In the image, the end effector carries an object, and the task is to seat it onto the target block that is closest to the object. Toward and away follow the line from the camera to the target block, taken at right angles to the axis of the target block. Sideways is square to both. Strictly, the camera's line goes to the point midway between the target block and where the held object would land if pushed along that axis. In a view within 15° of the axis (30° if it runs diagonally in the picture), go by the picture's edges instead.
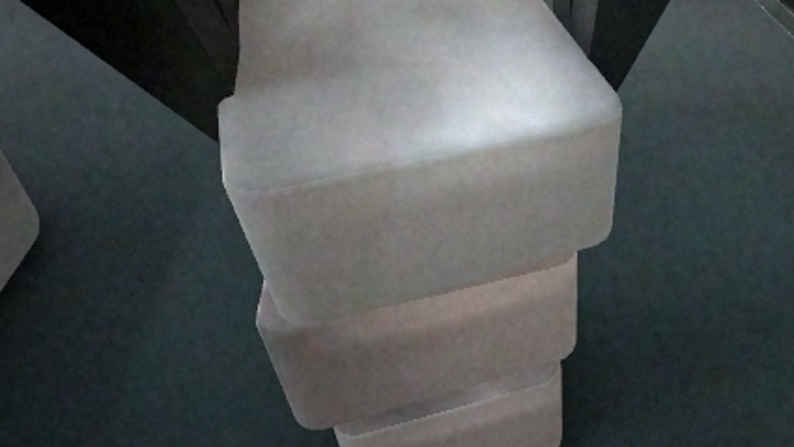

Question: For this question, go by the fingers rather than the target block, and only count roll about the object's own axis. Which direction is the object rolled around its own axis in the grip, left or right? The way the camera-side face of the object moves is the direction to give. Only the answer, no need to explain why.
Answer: right
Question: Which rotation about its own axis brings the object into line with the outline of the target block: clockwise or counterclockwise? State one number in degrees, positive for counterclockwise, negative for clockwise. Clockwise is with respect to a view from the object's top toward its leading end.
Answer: -6
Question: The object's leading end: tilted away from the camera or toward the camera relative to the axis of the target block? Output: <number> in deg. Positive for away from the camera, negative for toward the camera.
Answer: 6
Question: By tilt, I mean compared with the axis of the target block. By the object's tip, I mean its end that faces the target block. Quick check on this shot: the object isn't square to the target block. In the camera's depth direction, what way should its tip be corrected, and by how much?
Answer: Toward the camera, 6°
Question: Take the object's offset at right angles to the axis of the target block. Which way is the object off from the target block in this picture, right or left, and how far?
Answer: Right, 1.7 mm
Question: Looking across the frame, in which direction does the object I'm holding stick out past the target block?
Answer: To the right.
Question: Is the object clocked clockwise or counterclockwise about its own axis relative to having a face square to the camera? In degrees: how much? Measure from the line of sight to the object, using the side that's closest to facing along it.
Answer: counterclockwise, 7 degrees
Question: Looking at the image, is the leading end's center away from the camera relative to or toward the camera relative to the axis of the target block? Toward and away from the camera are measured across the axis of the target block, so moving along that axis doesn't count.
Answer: toward
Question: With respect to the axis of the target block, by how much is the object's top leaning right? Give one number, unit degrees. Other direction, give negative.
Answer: -1
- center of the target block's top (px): (419, 201)
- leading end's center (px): (428, 178)
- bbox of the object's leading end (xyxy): [255, 74, 620, 344]
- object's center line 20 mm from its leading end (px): (408, 55)
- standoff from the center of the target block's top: 7.9 mm
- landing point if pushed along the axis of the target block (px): (435, 222)
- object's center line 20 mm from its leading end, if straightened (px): (408, 47)
